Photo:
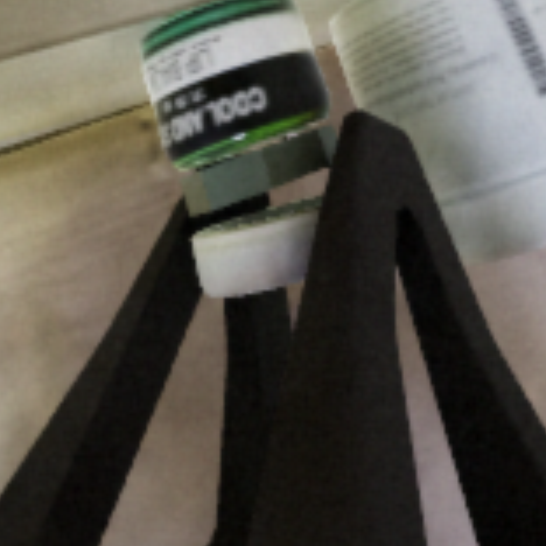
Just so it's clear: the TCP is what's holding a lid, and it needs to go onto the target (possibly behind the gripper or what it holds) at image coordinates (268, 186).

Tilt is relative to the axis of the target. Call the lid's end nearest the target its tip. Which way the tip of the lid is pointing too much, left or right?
It points too much to the right.
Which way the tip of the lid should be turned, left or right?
It should be turned to the left.
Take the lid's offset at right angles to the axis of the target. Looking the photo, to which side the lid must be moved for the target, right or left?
Left
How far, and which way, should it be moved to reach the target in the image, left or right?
1.8 mm left
